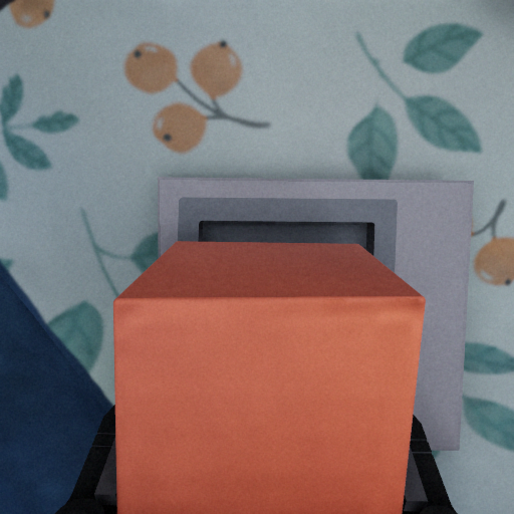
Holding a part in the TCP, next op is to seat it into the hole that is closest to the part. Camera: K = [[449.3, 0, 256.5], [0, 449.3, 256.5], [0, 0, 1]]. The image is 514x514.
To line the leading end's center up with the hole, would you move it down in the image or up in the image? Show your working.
Leading end at [262, 338], hole at [281, 317]
Gap along the axis ≈ 11.9 mm
Pushed straight in, it lands at [261, 330]
Its miss has a component of 13.1 px down in the image
Scale that way ≈ 2.49 px/mm
Offset = 13.1 / 2.49 = 5.3 mm
Final answer: up

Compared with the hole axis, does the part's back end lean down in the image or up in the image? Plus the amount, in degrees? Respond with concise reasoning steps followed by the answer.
Leading end at [262, 338]
50 mm back along its center line: [262, 413]
If it were straight, that would be at [263, 390]
The difference has a component of 22.8 px down in the image
At about 3.74 px/mm, that's 22.8 / 3.74 = 6.1 mm
Its back end leans asin(6.1 / 50) = 7° that way, so its leading end points up in the image
Final answer: down, 7°

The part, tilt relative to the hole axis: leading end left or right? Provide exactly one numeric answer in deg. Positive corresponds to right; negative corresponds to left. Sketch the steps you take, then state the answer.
Leading end at [262, 338]
50 mm back along its center line: [262, 413]
If it were straight, that would be at [263, 390]
The difference has a component of 1.1 px left
At about 3.87 px/mm, that's 1.1 / 3.87 = 0.3 mm
Its back end leans asin(0.3 / 50) = 0° that way
Final answer: 0

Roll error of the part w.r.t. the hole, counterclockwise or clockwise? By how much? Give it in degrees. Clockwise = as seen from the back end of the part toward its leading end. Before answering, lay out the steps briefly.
Across its leading end, its midline runs from [170, 336] to [353, 339]
Matched to the hole, that would run from [170, 337] to [353, 339]
So it's rolled about 0°
Final answer: 0°
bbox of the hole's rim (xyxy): [192, 220, 374, 410]
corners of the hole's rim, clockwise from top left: [192, 220], [374, 222], [368, 410], [193, 408]
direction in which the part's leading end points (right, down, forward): [0.01, -0.21, 0.98]
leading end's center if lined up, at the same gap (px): [283, 324]
